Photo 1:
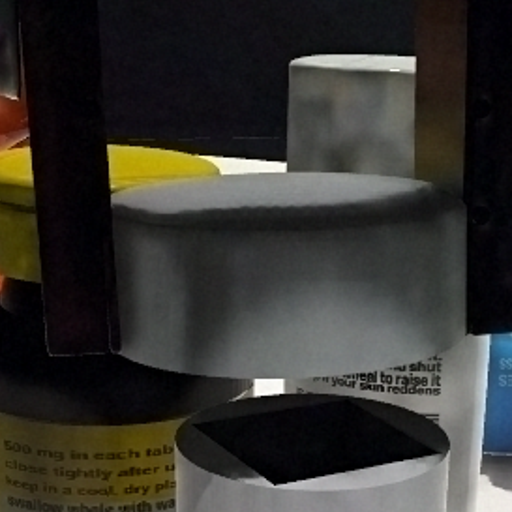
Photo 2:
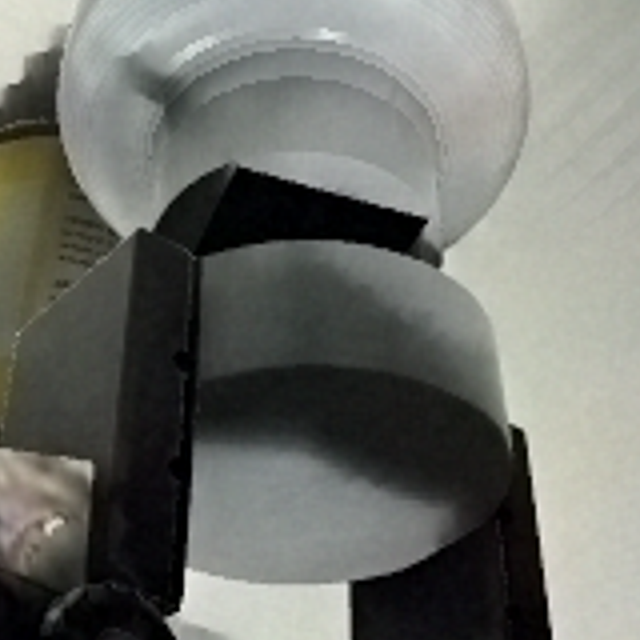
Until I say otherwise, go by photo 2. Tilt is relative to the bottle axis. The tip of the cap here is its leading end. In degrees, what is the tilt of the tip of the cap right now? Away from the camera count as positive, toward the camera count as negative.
-4°

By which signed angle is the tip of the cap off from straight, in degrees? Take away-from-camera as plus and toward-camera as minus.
-4°

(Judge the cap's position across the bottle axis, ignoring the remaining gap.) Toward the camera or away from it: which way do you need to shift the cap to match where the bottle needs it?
Toward
